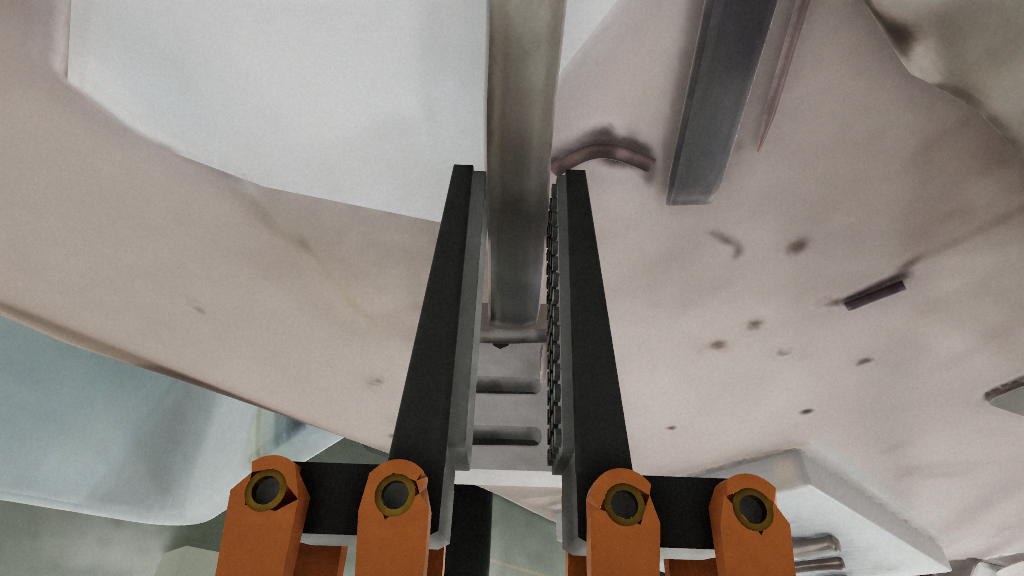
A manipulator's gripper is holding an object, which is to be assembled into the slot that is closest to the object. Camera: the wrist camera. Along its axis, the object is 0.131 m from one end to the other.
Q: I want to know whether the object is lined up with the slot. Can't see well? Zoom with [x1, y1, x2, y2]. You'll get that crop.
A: [340, 80, 720, 460]
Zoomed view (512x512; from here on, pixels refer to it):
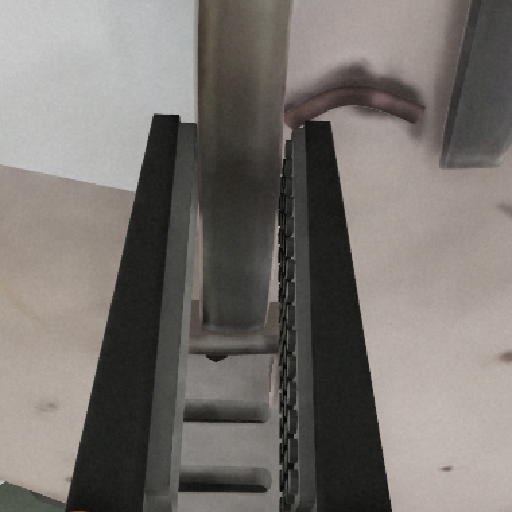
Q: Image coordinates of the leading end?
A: [224, 405]
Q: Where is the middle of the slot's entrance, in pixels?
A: [213, 411]
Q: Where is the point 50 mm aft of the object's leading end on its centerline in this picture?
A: [229, 262]
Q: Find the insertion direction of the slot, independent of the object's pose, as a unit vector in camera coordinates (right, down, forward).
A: [-0.02, 0.63, 0.77]
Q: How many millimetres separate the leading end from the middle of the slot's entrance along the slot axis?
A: 3 mm
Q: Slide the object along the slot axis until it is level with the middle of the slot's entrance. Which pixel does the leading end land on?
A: [224, 411]
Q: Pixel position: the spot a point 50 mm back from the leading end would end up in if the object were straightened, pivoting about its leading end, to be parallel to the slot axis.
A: [229, 284]
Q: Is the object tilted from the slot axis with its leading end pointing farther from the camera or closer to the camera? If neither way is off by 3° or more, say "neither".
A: Closer
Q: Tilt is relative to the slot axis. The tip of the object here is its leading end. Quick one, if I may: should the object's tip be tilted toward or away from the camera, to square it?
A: Away
